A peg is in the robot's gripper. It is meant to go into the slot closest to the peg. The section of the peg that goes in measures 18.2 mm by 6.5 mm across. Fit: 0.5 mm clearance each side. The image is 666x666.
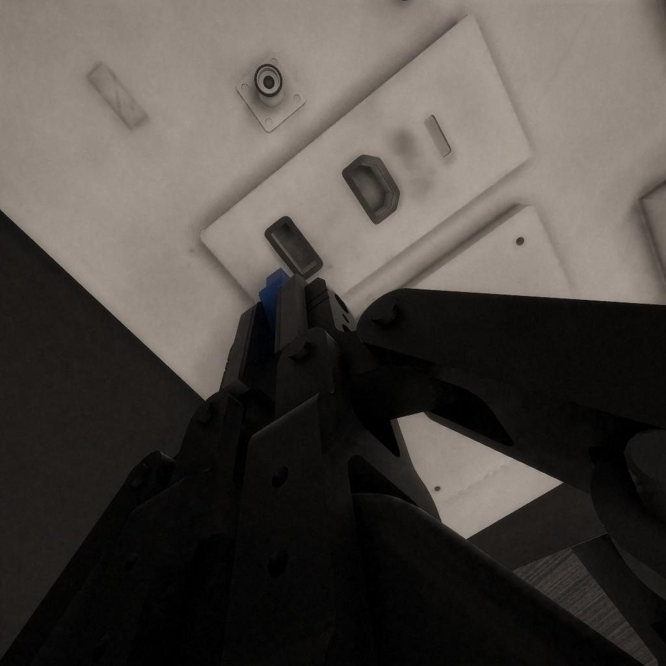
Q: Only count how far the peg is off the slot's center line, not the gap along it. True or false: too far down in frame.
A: True

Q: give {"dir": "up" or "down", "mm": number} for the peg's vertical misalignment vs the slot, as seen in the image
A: {"dir": "down", "mm": 12.1}

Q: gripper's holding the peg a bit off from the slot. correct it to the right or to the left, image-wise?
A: to the right

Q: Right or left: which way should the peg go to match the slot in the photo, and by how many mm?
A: Right, 1.9 mm

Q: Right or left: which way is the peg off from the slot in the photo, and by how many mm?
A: Left, 1.9 mm
